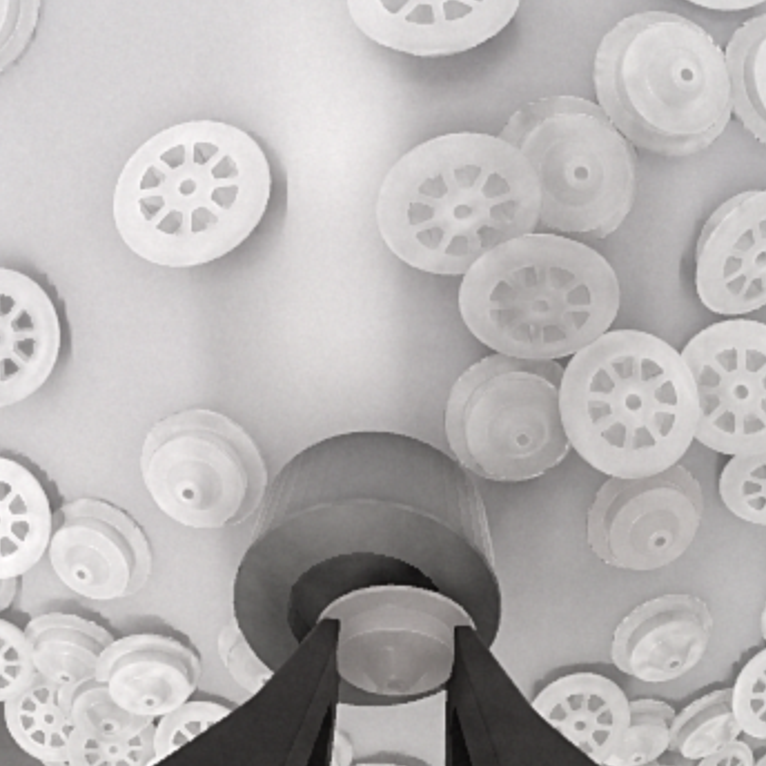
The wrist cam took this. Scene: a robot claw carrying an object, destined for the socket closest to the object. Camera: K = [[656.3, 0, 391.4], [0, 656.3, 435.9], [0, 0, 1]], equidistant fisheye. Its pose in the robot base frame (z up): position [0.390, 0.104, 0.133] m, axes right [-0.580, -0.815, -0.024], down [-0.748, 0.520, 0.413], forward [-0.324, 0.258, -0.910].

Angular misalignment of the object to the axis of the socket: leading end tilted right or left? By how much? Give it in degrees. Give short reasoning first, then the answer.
Leading end at (396, 631)
10 mm back along its center line: (394, 678)
If it were straight, that would be at (394, 670)
The difference has a component of 0.1 px left
At about 5.95 px/mm, that's 0.1 / 5.95 = 0.0 mm
Its rear end leans asin(0.0 / 10) = 0° that way
=> 0°
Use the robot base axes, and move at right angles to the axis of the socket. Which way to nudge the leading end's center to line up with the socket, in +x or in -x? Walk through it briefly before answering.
Move right ≈ -5.6 mm, along [-0.62, -0.78, 0.00]
Move away from the camera ≈ 0.4 mm, along [-0.78, 0.62, 0.00]
x: -5.6 × -0.62 + 0.4 × -0.78 = 3.2 mm
=> +x
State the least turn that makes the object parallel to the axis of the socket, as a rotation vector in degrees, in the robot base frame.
[8, 10, 0]
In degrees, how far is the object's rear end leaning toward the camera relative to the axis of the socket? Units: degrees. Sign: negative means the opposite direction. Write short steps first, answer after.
If it were straight, the object would be seen about 41° from end-on
It's seen about 54° from end-on
Its rear end leans 54 - 41 = 13° away from the camera, so its leading end points toward the camera
=> -13
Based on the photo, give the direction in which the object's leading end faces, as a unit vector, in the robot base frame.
[0.17, -0.13, -0.98]
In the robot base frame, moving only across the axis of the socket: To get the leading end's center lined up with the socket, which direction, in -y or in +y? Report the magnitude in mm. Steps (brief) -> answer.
Move right ≈ -5.6 mm, along [-0.62, -0.78, 0.00]
Move away from the camera ≈ 0.4 mm, along [-0.78, 0.62, 0.00]
y: -5.6 × -0.78 + 0.4 × 0.62 = 4.6 mm
=> +y, 4.6 mm
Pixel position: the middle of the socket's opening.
(365, 618)
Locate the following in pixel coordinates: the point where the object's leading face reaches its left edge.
(316, 626)
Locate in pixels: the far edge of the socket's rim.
(363, 674)
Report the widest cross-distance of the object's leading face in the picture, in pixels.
159 px
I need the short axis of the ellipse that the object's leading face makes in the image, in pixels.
93 px
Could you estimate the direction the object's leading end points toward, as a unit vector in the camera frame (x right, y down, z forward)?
[0.04, -0.60, 0.80]
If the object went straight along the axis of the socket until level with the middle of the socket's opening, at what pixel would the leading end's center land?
(396, 618)
